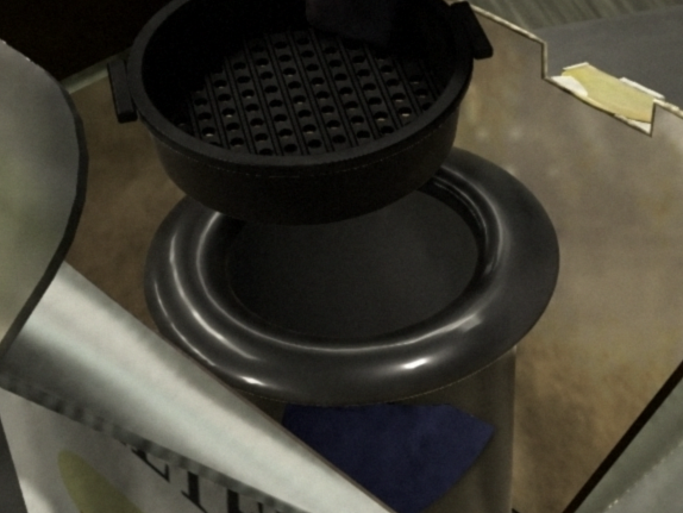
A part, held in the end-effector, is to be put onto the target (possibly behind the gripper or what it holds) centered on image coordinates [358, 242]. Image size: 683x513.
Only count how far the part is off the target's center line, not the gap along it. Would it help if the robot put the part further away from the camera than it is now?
No
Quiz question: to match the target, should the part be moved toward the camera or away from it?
Toward it
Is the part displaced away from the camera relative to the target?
Yes
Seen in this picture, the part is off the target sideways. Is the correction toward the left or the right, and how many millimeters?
Toward the right, 8.7 mm
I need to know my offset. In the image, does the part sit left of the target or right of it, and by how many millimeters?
Left of it, 8.7 mm
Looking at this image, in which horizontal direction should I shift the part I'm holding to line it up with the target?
To the right.
